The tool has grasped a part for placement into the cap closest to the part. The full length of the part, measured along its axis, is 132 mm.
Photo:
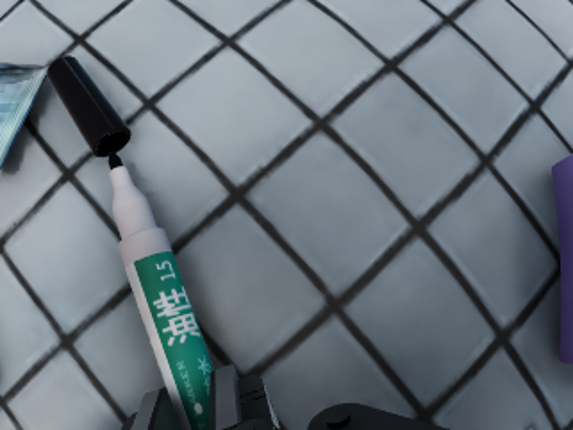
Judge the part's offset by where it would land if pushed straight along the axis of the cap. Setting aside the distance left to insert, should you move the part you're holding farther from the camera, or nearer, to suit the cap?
Farther
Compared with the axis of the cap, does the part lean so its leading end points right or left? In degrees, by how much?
Right, 12 degrees
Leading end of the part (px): x=111, y=152
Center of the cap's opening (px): x=112, y=143
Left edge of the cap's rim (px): x=97, y=153
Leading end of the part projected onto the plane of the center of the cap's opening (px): x=105, y=144
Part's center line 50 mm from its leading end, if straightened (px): x=192, y=278
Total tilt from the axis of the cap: 12 degrees
